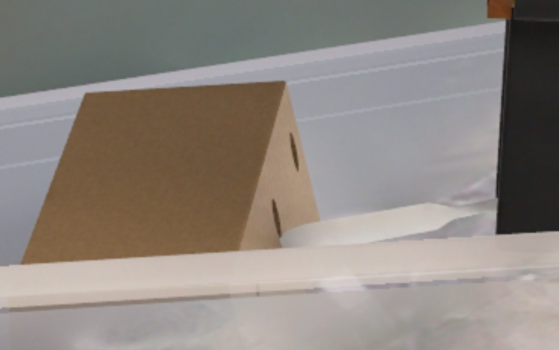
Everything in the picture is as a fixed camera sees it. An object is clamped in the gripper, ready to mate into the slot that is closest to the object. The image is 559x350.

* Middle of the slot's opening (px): [276, 218]
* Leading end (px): [281, 243]
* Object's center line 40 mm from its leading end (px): [477, 208]
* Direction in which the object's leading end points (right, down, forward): [-0.94, 0.18, 0.27]

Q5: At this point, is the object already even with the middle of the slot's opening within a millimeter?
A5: Yes
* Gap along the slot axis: 0.4 mm
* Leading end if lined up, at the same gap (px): [278, 218]
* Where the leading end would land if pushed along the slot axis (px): [279, 243]

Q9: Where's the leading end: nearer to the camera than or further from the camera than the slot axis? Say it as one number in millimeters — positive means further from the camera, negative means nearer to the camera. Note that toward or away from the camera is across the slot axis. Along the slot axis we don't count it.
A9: 1.3

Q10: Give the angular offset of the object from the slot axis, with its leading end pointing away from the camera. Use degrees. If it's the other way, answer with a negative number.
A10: -2

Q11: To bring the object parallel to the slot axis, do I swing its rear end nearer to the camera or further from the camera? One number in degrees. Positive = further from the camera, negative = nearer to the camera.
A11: -2

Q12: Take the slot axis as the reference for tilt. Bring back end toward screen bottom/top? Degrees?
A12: Toward screen bottom, 8°

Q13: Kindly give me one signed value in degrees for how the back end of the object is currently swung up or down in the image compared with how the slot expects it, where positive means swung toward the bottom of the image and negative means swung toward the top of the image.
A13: -8°
